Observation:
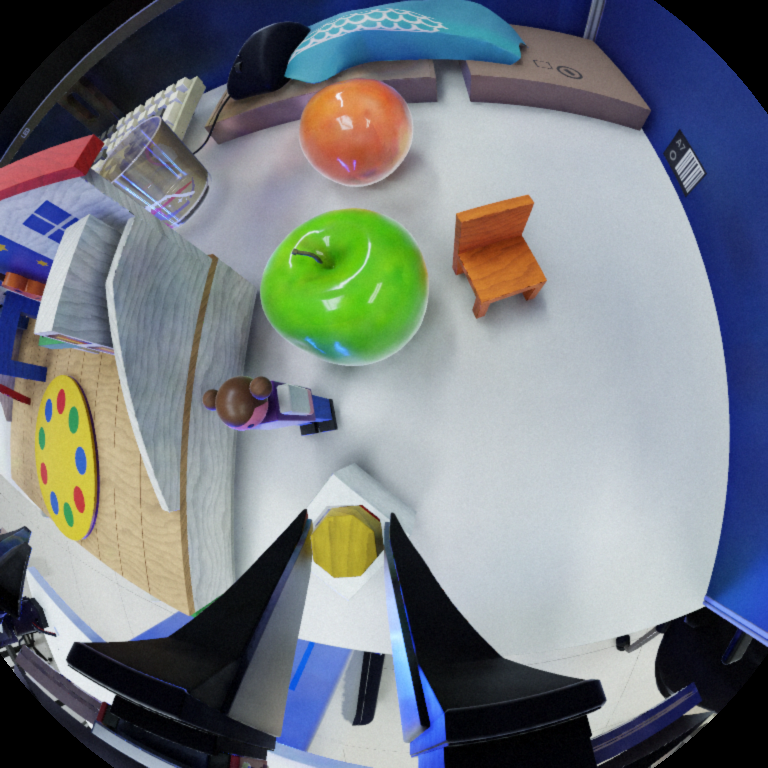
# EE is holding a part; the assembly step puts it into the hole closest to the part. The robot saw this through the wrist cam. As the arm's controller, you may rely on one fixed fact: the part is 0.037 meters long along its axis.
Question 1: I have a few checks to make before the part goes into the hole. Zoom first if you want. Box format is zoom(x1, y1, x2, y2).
zoom(270, 410, 460, 600)
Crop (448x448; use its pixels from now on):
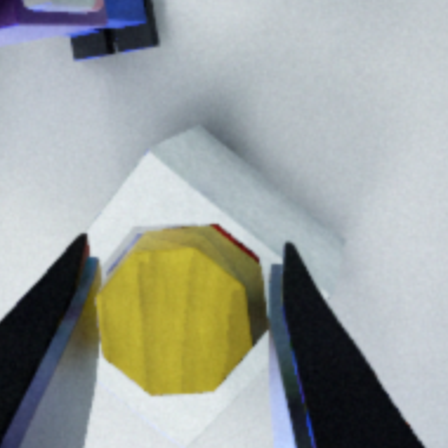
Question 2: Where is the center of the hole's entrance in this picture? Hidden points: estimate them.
[174, 296]
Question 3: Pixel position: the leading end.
[198, 287]
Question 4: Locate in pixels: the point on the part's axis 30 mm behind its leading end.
[179, 314]
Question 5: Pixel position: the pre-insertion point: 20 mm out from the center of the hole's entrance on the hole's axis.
[142, 332]
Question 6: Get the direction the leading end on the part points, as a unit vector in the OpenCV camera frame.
[-0.01, 0.33, 0.94]
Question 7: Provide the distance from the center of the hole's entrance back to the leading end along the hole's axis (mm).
21 mm
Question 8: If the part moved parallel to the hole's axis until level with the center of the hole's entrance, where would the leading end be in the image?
[224, 254]
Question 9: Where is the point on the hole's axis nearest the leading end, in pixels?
[141, 334]
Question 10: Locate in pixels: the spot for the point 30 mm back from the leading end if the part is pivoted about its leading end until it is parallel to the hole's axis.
[141, 357]
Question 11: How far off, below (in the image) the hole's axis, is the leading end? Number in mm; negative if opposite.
-10
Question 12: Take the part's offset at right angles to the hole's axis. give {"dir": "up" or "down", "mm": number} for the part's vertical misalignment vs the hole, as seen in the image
{"dir": "up", "mm": 10}
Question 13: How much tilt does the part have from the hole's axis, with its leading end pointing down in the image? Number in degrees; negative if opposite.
12
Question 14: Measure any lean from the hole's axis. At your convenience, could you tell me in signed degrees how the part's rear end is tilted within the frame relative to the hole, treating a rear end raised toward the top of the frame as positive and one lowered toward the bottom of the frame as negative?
+12°
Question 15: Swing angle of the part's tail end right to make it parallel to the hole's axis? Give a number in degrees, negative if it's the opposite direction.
-9
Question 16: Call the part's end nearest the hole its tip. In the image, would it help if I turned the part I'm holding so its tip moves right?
Yes
